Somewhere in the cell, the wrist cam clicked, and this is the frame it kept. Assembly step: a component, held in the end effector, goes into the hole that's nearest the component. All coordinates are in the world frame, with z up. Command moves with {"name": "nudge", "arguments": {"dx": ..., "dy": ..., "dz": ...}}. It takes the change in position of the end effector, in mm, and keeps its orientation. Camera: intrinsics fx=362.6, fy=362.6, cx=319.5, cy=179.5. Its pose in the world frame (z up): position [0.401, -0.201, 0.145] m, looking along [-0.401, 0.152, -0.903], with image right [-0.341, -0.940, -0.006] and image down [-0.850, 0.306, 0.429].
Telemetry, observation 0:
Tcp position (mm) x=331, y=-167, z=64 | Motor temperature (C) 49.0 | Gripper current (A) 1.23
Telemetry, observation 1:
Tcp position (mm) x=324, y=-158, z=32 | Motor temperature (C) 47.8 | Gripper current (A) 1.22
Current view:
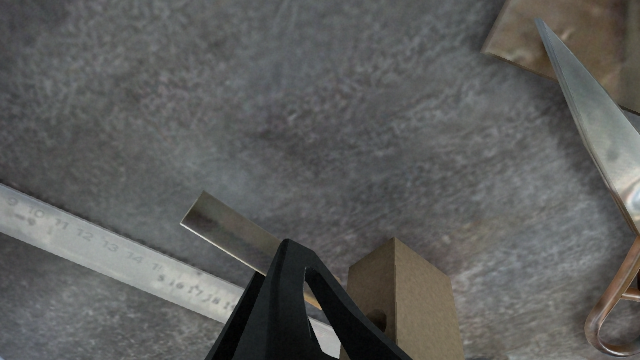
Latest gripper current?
1.22 A
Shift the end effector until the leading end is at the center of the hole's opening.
{"name": "nudge", "arguments": {"dx": -14, "dy": -12, "dz": 9}}
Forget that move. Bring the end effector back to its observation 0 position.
{"name": "nudge", "arguments": {"dx": 7, "dy": -9, "dz": 32}}
